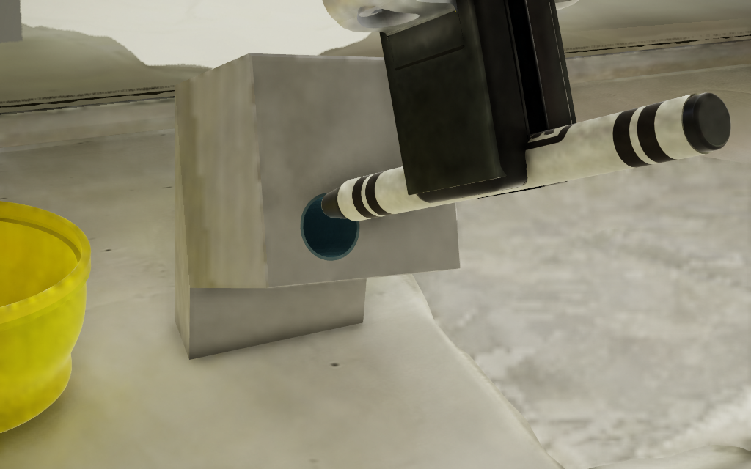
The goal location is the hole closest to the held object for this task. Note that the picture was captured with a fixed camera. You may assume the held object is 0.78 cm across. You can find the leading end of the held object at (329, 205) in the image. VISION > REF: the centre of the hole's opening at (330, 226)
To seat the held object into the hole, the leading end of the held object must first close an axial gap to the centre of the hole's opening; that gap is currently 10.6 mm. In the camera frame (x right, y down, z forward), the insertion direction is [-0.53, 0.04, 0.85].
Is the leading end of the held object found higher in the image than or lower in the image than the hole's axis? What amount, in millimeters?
higher, 4 mm

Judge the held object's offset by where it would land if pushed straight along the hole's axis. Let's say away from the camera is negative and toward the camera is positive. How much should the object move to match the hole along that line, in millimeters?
-6 mm

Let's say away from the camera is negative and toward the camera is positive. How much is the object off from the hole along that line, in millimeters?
+6 mm

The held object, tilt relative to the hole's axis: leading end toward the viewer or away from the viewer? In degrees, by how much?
toward, 4 degrees

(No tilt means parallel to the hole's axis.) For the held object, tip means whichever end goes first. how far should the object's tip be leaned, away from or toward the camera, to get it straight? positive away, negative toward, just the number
+4°

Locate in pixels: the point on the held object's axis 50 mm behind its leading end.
(505, 166)

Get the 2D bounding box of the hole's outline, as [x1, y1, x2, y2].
[303, 195, 356, 257]

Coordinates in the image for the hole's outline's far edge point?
(356, 223)

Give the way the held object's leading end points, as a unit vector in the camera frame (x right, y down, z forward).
[-0.58, 0.10, 0.81]

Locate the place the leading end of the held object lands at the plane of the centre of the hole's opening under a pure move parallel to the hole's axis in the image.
(303, 209)

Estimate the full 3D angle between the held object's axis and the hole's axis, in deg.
5 degrees
